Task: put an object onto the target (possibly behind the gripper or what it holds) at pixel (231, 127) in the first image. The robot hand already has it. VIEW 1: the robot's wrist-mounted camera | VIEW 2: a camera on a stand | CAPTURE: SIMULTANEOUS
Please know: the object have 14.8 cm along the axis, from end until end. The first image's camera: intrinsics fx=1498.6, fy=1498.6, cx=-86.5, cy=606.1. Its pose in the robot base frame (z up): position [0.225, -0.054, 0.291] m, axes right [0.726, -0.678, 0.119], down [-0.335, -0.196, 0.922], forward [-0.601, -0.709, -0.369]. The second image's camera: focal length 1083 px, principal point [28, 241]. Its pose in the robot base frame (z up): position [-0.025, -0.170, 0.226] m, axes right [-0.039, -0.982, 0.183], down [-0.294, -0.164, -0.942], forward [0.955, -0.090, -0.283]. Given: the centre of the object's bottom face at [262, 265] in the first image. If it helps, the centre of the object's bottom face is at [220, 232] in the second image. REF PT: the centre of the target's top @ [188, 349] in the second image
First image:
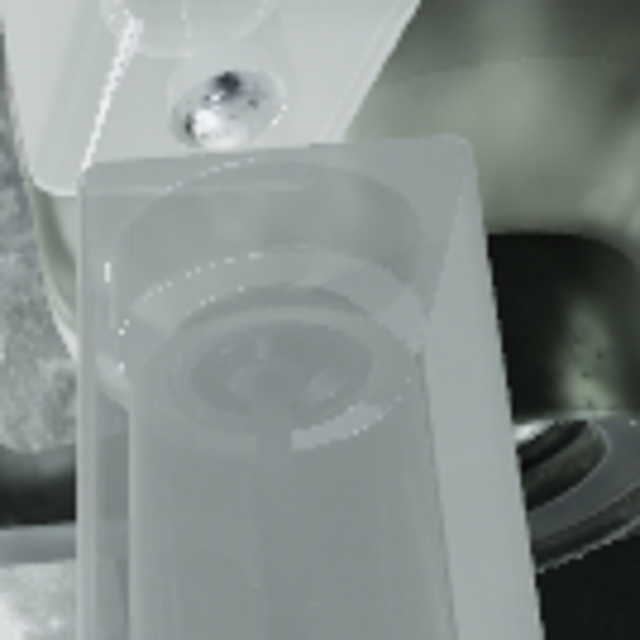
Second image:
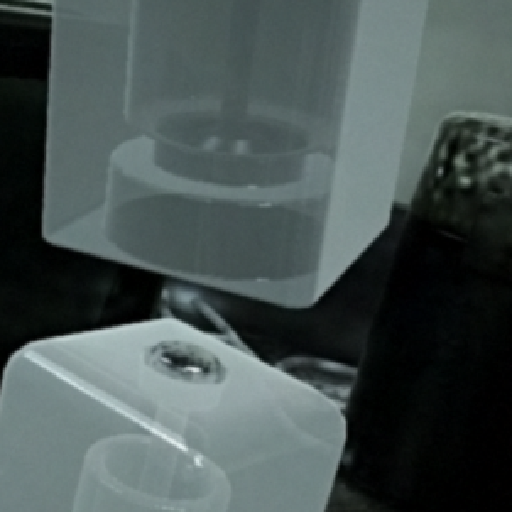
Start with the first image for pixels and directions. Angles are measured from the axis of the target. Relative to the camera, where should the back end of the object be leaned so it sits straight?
Away from the camera

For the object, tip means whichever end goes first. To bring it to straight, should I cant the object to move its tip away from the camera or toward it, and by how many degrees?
Tip toward the camera, 5.8°

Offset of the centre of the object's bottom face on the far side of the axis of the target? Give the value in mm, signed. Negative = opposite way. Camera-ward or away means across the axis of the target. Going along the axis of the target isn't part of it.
0.6

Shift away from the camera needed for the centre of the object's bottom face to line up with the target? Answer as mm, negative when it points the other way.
-0.6

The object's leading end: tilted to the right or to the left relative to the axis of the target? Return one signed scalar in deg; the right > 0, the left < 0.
7.8

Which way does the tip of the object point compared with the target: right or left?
Right

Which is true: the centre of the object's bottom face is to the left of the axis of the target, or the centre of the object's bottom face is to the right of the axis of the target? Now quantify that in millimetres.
0.4 mm left

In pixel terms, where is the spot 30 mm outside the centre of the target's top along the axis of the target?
[276, 310]

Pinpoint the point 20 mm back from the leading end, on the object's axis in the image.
[270, 392]

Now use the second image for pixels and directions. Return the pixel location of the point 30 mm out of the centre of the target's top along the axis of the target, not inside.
[227, 189]

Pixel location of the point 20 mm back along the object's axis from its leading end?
[232, 121]

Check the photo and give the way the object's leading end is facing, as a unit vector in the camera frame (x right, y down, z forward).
[-0.04, 0.93, 0.37]

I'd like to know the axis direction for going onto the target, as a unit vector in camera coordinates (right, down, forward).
[-0.18, 0.94, 0.28]

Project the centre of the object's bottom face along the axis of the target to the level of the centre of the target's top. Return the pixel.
[191, 350]

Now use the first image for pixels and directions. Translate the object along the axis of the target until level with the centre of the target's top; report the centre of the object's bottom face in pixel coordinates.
[229, 131]
